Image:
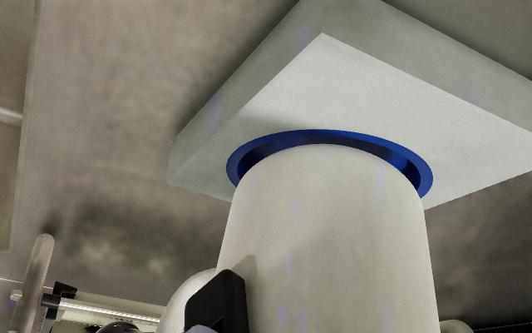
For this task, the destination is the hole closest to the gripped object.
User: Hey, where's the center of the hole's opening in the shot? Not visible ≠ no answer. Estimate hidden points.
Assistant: x=326, y=180
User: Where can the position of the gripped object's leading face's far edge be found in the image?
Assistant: x=321, y=268
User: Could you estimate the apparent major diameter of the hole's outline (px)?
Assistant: 184
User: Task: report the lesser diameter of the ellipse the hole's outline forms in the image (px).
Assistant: 77
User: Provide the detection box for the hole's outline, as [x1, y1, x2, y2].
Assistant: [237, 135, 420, 213]
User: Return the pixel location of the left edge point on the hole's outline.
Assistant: x=237, y=175
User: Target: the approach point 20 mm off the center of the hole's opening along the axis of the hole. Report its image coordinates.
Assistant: x=324, y=220
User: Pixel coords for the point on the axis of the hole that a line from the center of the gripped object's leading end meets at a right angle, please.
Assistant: x=324, y=215
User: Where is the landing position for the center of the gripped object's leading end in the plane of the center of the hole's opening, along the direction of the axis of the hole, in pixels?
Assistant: x=327, y=176
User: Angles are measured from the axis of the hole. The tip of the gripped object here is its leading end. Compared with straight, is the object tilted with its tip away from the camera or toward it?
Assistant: It's tilted with its tip away from the camera.
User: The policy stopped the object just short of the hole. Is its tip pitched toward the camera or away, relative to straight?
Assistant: Its tip is pitched away from the camera.
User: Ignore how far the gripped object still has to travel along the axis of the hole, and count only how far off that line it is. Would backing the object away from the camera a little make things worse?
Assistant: No
